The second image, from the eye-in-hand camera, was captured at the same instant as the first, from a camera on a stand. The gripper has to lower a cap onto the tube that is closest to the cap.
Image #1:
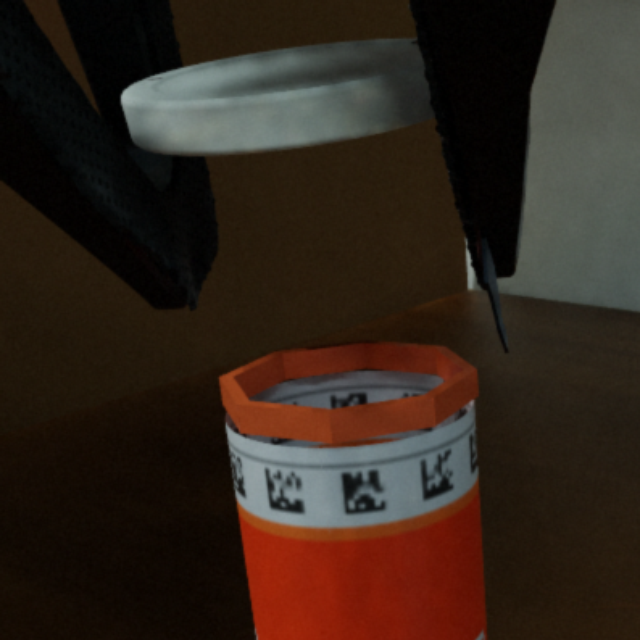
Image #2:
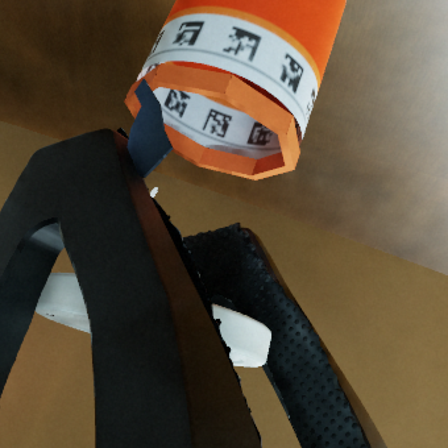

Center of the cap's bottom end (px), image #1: (306, 116)
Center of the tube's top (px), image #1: (348, 373)
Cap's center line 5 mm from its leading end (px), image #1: (295, 65)
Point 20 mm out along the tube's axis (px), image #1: (331, 193)
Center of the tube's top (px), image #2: (209, 134)
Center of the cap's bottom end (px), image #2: (155, 307)
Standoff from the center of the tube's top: 28.0 mm
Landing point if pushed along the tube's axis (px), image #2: (222, 140)
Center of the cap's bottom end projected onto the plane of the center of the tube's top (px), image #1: (333, 377)
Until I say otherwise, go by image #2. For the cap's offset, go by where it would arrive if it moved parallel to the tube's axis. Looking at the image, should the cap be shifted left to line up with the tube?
Yes
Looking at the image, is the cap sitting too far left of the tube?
No
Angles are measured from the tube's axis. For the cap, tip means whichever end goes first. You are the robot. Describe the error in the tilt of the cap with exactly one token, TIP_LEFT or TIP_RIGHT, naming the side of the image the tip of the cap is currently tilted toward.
TIP_LEFT
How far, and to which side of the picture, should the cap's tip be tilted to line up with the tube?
8° to the right
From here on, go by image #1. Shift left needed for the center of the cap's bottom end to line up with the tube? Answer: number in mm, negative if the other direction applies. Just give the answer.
-1.8
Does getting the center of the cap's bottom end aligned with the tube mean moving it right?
Yes
